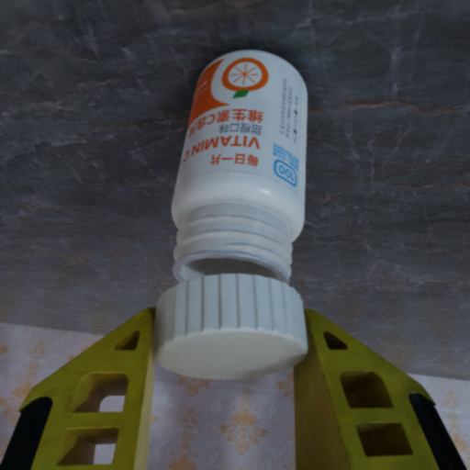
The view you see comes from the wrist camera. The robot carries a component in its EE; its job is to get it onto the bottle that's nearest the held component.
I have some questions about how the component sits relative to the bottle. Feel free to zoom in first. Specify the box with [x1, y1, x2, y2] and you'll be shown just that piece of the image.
[180, 190, 390, 400]
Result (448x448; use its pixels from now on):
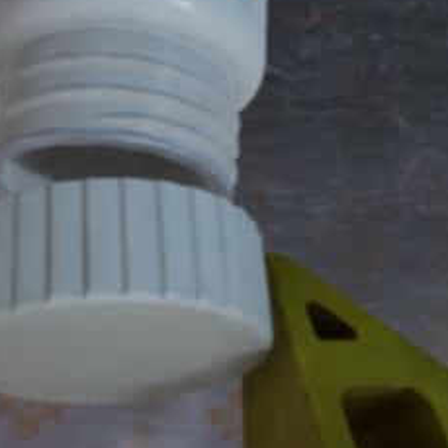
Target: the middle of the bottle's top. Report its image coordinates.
(107,191)
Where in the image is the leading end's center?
(106,252)
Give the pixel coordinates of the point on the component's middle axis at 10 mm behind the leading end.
(108,323)
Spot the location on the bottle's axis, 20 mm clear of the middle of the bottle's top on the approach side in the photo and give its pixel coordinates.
(90,330)
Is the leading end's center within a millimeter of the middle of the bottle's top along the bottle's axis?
No
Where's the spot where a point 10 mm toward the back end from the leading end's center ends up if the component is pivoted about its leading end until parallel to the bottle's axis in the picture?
(98,325)
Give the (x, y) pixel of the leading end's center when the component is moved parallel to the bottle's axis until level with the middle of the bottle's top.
(114,184)
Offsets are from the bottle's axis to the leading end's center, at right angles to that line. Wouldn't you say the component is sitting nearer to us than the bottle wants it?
Yes
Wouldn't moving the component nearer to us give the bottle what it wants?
No
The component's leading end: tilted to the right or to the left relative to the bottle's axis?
Left
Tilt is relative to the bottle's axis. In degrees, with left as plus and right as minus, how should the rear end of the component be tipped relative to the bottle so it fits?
+7°
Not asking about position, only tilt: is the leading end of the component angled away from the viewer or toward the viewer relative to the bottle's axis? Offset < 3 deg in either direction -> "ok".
Away
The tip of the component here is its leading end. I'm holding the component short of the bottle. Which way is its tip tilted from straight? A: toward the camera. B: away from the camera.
B
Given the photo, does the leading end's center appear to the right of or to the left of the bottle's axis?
Right
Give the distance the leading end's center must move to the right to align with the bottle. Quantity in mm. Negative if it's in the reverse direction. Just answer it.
-1
